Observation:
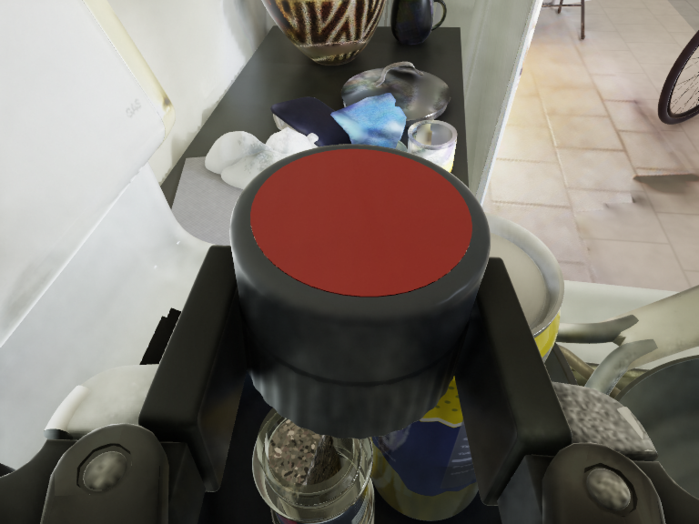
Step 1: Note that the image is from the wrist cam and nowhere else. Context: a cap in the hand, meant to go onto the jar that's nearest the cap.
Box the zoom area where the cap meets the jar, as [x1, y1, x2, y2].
[210, 104, 630, 524]
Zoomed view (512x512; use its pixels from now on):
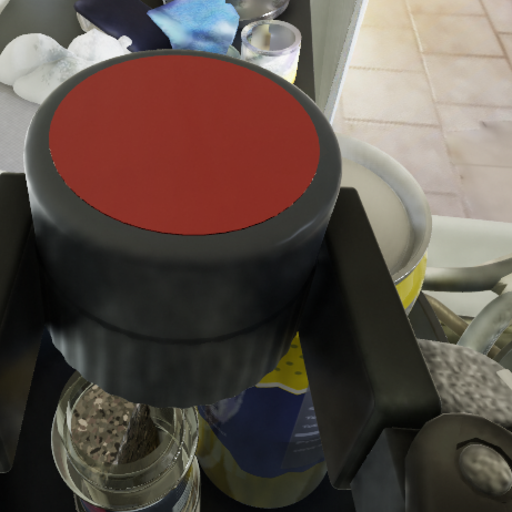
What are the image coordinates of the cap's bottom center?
[172, 281]
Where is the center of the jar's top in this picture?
[120, 407]
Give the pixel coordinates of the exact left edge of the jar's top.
[56, 419]
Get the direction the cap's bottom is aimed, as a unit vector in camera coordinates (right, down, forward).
[-0.05, 0.68, 0.73]
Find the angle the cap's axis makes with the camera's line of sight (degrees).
34
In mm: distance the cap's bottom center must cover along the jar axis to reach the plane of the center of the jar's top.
64.0 mm
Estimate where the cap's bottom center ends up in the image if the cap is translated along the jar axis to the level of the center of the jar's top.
[179, 425]
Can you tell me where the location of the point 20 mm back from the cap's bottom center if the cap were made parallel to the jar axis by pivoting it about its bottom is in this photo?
[167, 203]
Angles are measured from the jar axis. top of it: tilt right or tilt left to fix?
left
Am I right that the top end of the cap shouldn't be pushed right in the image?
Yes
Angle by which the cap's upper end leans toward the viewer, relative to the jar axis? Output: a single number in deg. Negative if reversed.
1
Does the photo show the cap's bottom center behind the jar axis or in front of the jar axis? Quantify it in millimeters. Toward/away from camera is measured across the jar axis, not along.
7.5 mm in front
